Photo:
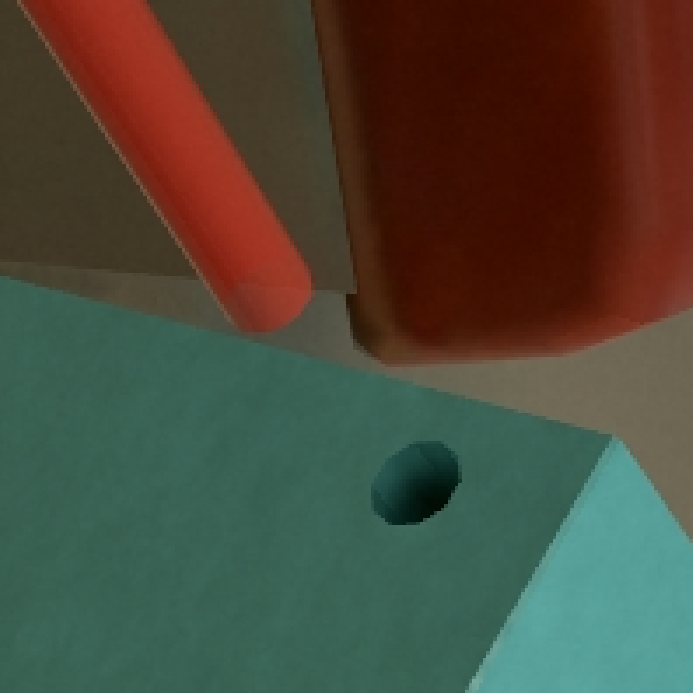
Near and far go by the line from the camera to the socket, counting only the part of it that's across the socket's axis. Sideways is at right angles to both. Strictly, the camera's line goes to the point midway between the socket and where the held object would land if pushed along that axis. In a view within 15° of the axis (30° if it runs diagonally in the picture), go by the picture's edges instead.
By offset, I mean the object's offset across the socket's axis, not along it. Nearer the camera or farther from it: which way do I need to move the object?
Farther from it.

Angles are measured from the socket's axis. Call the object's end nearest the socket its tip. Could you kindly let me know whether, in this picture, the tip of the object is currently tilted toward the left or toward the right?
The tip is tilted toward the left.

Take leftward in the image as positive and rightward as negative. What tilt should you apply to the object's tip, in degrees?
-5°
